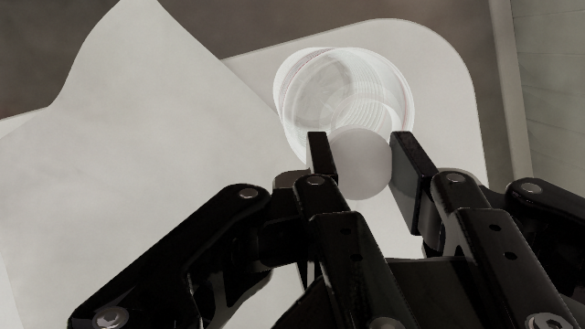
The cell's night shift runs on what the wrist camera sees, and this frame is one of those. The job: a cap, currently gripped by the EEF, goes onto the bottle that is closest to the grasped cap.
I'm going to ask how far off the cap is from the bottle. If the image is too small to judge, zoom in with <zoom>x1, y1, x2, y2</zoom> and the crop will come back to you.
<zoom>250, 80, 460, 290</zoom>
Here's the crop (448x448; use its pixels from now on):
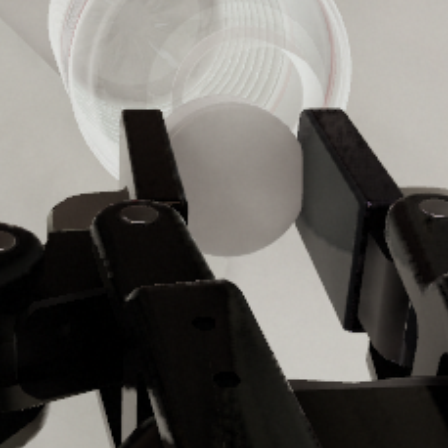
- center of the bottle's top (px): [244, 100]
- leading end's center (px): [219, 169]
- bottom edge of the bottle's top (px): [241, 172]
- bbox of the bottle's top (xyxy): [170, 25, 316, 171]
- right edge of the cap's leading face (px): [294, 169]
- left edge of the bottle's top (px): [170, 101]
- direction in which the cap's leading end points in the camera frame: [-0.03, -0.17, 0.99]
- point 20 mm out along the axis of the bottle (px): [271, 120]
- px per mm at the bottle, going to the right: 5.1
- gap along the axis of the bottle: 15.0 mm
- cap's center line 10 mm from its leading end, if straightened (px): [231, 184]
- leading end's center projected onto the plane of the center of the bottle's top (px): [203, 151]

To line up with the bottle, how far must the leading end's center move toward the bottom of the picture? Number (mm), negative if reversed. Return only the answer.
-10.0

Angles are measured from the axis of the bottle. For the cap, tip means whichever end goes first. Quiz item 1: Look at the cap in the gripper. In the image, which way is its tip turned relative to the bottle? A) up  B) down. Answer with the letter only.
B

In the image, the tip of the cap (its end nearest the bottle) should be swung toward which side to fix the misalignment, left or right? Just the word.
left

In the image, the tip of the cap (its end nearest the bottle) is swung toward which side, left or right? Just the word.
right
